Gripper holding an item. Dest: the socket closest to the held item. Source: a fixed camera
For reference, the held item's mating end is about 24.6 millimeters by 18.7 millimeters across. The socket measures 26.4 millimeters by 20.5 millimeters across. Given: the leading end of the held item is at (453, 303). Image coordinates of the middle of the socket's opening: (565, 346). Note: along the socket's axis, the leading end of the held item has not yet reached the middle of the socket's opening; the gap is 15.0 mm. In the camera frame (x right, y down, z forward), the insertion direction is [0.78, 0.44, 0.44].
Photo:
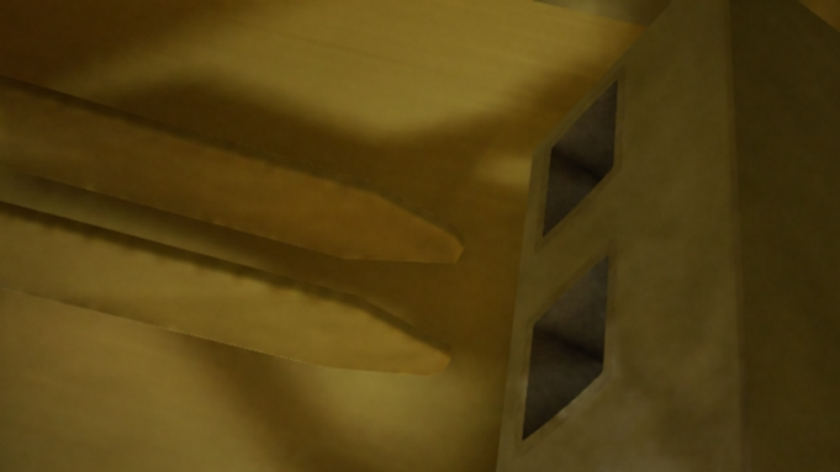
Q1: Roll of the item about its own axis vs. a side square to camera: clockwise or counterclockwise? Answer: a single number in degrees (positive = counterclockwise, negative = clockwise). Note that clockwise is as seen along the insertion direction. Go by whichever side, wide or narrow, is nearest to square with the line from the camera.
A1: 36
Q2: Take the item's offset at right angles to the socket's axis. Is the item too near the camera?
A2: No
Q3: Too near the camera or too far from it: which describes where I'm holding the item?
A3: Too far from it.
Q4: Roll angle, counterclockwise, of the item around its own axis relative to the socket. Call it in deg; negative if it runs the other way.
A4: -9
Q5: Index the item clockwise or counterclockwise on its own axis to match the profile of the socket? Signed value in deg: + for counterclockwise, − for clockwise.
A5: 9
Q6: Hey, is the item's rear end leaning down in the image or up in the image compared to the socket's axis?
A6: Down
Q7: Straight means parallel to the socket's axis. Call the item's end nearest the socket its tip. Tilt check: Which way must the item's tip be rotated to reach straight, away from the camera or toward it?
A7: The tip must be rotated 7° away from the camera.
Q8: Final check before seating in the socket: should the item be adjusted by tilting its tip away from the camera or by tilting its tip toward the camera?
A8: It should be adjusted by tilting its tip 7° away from the camera.
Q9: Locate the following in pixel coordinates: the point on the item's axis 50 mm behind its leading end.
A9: (128, 216)
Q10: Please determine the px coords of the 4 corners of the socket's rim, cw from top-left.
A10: (533, 322), (609, 251), (603, 374), (521, 444)
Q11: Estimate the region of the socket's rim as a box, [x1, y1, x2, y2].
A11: [521, 251, 609, 444]
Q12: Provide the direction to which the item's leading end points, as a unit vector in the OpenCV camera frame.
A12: [0.91, 0.24, 0.33]
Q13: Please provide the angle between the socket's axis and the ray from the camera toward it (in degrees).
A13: 67°
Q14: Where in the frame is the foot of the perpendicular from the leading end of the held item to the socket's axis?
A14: (485, 302)
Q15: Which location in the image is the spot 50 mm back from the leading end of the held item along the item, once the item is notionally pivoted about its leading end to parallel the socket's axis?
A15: (159, 143)
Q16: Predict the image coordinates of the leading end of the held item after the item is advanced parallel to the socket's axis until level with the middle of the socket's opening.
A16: (530, 345)
